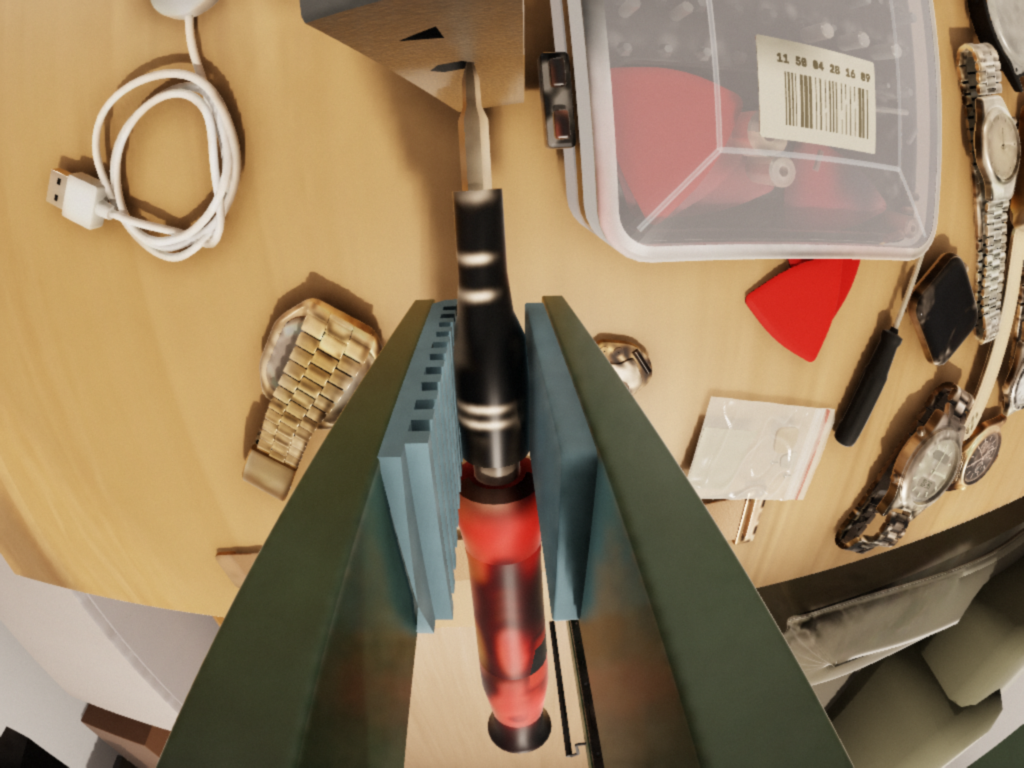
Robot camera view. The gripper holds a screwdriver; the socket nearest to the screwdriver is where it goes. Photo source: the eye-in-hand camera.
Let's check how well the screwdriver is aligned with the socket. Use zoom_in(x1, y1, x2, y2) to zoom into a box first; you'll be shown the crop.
zoom_in(380, 50, 630, 300)
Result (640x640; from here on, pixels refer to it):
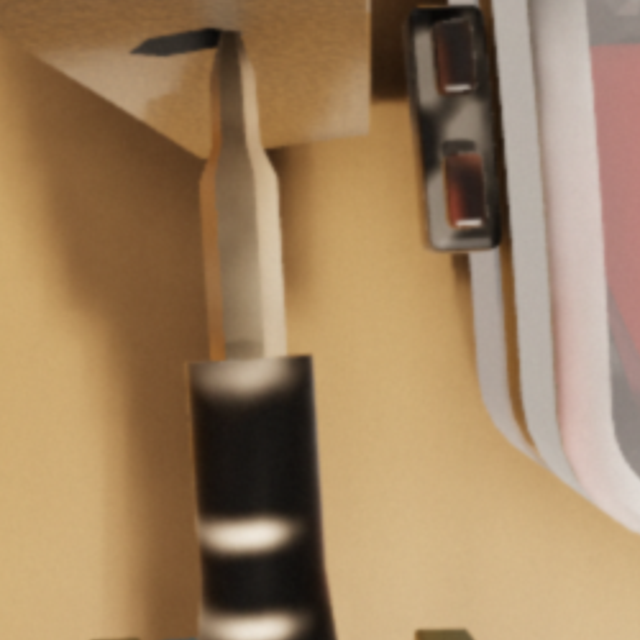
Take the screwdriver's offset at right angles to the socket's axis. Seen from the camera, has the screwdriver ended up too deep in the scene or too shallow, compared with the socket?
Too shallow
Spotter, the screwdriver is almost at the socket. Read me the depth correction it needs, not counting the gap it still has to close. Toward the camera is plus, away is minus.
-2 mm
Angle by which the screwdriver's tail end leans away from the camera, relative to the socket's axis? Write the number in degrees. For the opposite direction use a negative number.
-1.5
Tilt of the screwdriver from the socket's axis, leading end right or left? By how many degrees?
5.2 deg right
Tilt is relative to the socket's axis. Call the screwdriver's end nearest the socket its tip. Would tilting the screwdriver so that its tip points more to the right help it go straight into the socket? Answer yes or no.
no
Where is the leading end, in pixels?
(229,32)
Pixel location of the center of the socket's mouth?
(186,42)
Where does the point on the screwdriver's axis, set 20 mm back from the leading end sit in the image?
(250,385)
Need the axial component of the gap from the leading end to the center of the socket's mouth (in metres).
0.000
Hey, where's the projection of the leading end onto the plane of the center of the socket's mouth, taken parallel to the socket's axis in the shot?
(229,28)
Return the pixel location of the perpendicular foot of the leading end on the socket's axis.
(186,47)
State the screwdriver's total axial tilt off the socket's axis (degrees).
5.4
